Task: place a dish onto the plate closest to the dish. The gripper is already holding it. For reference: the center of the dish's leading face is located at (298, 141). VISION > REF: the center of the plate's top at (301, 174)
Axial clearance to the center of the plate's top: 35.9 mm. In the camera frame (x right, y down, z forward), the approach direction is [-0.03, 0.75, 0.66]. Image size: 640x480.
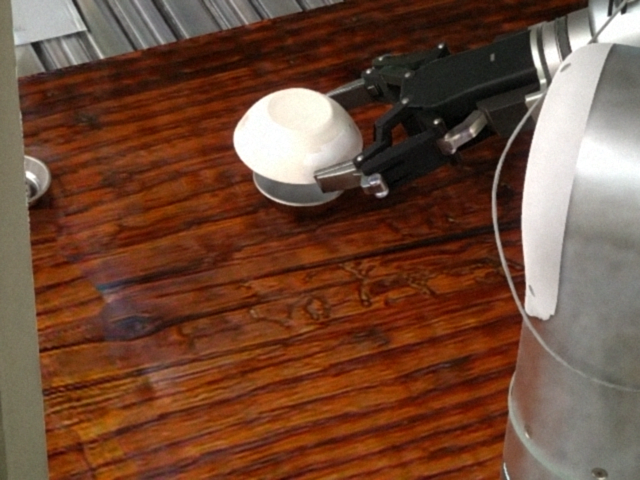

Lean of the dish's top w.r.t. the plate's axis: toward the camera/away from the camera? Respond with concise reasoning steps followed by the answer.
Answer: If it were straight, the dish would be seen about 52° from end-on
It's seen about 49° from end-on
Its top leans 52 - 49 = 3° toward the camera, so its leading end points away from the camera
Answer: toward

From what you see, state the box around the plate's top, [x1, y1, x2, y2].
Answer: [252, 143, 349, 205]

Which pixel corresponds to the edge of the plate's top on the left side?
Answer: (252, 172)

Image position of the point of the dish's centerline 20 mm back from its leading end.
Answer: (298, 121)

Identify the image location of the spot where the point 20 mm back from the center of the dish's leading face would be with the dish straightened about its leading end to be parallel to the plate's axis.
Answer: (298, 121)

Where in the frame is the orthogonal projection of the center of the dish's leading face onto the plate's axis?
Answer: (302, 138)

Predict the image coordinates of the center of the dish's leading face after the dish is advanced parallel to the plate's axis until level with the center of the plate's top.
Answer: (297, 177)
